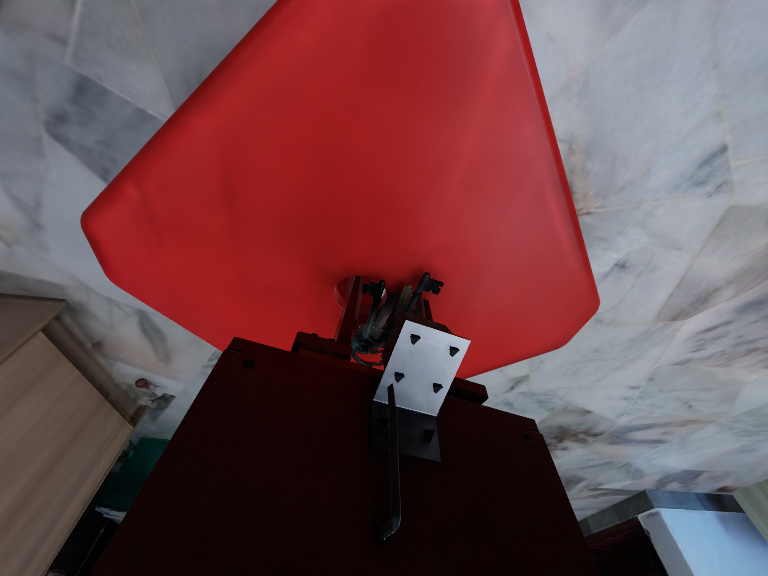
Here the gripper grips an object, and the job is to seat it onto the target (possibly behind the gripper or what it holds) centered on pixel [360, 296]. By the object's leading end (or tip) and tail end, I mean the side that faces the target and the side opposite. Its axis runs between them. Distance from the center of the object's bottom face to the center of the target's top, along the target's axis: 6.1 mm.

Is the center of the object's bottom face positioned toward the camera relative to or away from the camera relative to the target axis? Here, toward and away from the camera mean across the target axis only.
away
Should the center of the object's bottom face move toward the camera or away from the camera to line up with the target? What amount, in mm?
toward, 13.9 mm
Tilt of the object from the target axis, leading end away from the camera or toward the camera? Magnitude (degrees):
away, 3°
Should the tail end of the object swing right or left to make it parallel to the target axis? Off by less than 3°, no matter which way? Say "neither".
neither
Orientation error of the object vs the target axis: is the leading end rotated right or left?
right
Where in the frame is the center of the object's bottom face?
[381, 317]
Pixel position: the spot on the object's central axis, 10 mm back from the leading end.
[381, 327]
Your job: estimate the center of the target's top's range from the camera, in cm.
21.0 cm
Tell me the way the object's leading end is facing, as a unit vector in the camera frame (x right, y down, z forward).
[0.04, -0.61, 0.79]
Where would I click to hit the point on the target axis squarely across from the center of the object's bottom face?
[359, 302]
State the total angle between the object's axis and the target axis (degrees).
4°
